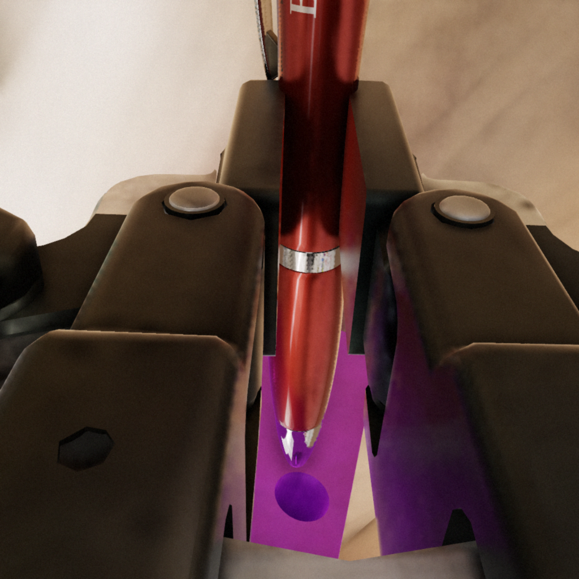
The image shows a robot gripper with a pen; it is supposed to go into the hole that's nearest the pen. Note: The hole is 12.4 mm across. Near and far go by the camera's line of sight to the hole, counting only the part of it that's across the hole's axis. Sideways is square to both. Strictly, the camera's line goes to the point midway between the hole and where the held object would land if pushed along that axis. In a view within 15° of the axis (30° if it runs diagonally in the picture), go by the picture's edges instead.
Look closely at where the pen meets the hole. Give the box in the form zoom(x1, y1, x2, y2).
zoom(180, 300, 440, 560)
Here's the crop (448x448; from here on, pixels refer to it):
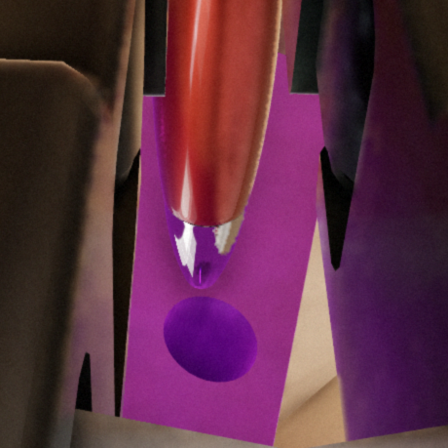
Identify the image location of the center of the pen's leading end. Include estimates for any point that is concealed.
(200, 277)
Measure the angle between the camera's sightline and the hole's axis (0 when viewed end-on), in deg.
39
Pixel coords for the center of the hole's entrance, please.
(210, 337)
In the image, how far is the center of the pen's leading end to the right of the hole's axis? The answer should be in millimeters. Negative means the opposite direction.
-4.3
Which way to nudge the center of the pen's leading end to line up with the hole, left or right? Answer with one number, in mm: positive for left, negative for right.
-4.3
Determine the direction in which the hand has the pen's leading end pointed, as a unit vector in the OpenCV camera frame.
[-0.04, 0.80, 0.59]
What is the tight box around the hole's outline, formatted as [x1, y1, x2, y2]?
[163, 296, 257, 382]
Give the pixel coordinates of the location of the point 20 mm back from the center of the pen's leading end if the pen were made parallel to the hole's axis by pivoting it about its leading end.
(251, 168)
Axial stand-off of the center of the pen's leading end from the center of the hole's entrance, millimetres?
7.0 mm
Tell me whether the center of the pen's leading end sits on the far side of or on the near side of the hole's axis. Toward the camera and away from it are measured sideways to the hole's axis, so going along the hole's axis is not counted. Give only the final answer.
far side
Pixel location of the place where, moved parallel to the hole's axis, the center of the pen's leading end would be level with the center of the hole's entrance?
(185, 312)
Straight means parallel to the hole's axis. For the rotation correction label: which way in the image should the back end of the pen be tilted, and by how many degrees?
Right, 13°
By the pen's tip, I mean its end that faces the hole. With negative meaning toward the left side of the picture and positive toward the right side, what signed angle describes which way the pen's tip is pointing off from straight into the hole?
+13°
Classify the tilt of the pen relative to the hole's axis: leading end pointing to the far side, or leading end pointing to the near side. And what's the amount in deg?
5° to the far side
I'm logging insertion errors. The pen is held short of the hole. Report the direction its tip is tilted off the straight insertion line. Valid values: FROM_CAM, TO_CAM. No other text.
FROM_CAM
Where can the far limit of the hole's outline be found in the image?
(226, 302)
